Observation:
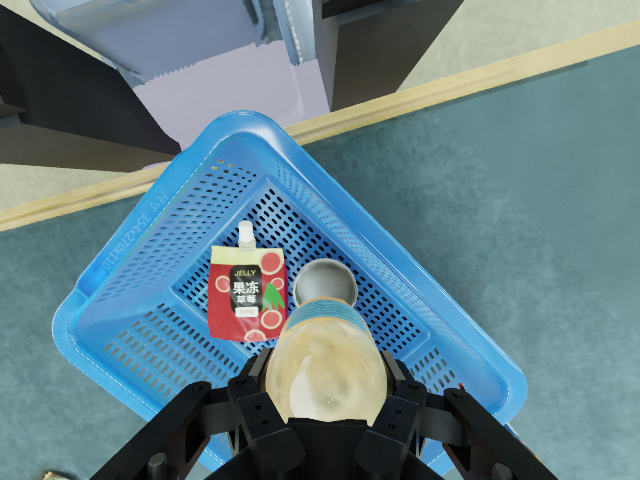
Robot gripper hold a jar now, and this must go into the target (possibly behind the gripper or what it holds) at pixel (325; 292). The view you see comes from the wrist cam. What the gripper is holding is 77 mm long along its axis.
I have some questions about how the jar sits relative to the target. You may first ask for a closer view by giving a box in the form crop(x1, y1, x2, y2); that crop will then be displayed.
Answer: crop(170, 220, 420, 470)
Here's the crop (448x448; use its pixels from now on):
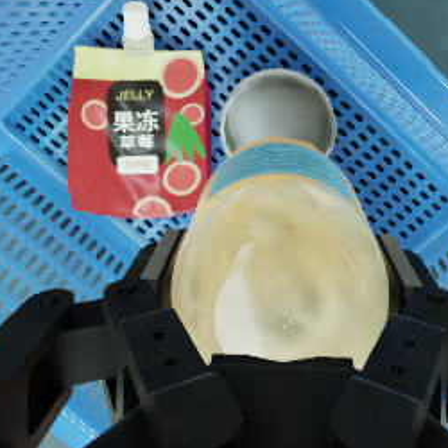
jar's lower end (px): (278, 206)
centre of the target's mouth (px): (277, 130)
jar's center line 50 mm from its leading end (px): (279, 268)
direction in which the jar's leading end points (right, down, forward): [0.01, -0.06, 1.00]

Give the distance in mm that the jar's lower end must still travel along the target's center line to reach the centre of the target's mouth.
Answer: Unclear at this size: roughly 66 to 97 mm. A closer look would settle it.
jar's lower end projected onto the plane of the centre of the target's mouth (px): (278, 135)

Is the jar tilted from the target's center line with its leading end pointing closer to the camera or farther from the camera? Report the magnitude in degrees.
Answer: farther, 8°

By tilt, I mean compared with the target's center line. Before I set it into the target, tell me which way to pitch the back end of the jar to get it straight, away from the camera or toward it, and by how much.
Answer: Away from the camera by 8°

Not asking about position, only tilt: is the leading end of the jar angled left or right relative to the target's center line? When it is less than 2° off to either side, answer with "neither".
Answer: neither

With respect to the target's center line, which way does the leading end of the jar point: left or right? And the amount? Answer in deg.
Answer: 0°

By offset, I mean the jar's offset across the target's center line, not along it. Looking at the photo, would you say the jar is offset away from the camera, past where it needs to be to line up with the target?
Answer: Yes
